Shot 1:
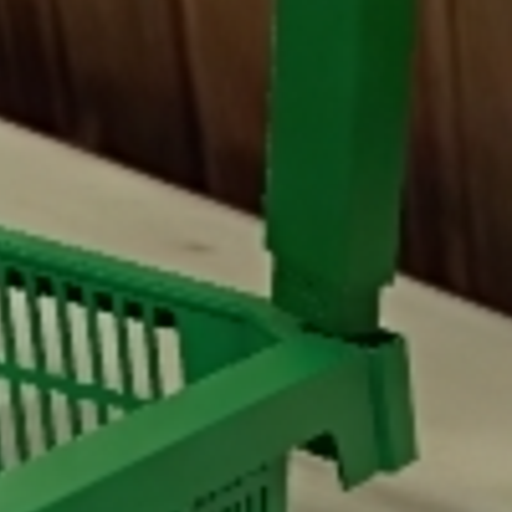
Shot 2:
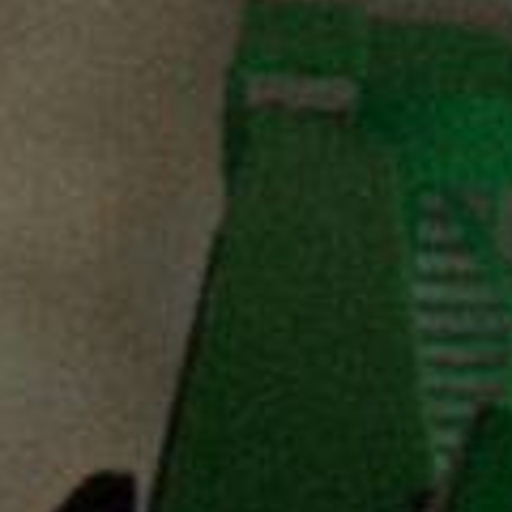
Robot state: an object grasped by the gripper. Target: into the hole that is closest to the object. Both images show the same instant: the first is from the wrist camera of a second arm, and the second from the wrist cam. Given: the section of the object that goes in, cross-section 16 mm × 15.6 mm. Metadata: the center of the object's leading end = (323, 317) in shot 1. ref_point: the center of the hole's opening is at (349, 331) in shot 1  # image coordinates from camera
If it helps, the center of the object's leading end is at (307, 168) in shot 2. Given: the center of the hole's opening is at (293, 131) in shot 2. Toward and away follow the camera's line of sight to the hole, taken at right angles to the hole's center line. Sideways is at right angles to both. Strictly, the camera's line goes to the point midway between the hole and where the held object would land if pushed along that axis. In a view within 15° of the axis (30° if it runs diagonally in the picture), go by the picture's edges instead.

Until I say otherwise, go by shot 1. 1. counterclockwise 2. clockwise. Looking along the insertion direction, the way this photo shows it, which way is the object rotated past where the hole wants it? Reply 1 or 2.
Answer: 2

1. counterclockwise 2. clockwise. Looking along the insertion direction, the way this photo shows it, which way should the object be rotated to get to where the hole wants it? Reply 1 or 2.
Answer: 1

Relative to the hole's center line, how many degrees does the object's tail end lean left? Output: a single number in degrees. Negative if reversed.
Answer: -10

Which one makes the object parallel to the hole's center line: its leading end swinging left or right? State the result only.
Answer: Right
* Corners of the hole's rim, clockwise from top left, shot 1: (296, 328), (326, 314), (401, 334), (372, 348)
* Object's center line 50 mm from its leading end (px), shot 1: (338, 74)
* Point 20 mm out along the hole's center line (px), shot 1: (337, 231)
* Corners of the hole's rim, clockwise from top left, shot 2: (235, 71), (358, 78), (350, 189), (230, 182)
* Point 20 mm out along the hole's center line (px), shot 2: (288, 199)
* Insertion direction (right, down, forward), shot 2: [0.03, -0.32, 0.95]
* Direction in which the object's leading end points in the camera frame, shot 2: [0.02, -0.13, 0.99]
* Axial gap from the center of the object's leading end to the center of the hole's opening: 2.0 mm
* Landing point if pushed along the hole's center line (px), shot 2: (307, 162)
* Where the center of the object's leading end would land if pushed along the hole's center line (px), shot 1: (324, 327)
